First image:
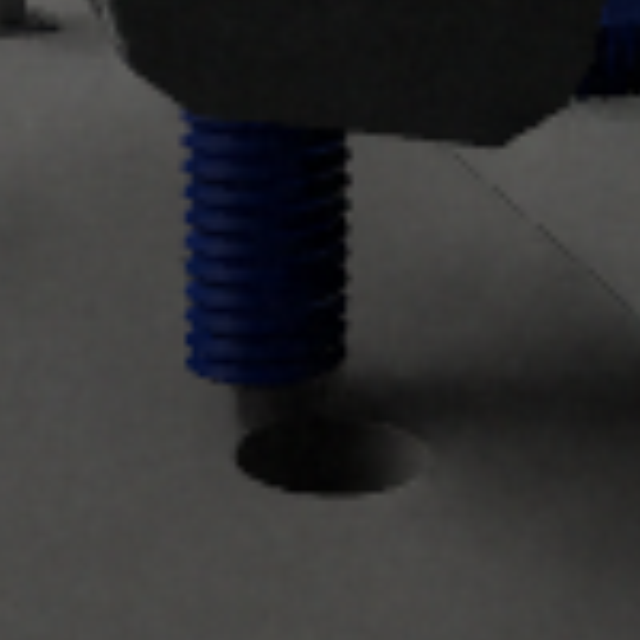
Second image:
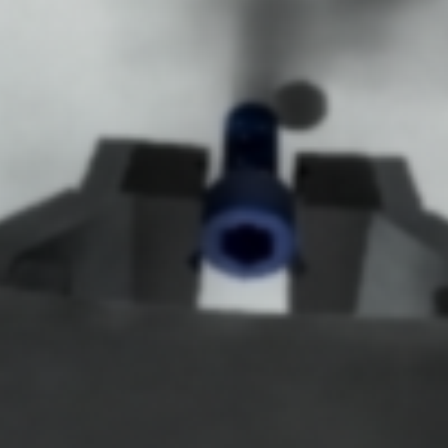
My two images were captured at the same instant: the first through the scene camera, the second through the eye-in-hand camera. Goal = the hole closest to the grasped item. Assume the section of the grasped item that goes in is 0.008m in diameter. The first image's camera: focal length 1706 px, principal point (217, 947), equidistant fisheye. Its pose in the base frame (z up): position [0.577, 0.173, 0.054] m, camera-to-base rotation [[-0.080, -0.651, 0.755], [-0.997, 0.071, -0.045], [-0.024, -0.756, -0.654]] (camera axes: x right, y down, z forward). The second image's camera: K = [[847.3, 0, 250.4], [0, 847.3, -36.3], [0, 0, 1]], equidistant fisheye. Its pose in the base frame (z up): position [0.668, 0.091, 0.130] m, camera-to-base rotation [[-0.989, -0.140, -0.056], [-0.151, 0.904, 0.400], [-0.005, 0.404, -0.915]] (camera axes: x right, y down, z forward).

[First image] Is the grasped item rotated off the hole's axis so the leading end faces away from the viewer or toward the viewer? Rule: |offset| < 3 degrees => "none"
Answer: none
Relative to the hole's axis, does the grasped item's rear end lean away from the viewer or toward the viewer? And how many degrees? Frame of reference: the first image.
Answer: away, 1 degree
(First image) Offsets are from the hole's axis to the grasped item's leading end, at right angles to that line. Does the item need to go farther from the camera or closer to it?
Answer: Closer to the camera, by 6.7 mm.
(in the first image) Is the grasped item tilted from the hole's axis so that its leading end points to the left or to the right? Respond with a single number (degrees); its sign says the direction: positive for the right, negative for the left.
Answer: -1
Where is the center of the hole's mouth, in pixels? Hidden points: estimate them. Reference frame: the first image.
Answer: (332, 452)
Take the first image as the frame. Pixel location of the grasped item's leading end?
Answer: (266, 360)
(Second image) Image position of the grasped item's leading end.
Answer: (251, 121)
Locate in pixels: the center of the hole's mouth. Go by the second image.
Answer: (299, 107)
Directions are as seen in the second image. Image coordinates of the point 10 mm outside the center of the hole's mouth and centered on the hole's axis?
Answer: (302, 145)
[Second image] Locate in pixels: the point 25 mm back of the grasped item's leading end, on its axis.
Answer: (248, 228)
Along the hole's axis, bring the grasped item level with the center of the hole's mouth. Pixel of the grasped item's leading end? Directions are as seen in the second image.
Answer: (251, 114)
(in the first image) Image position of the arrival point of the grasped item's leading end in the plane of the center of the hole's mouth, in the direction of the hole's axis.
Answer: (267, 399)
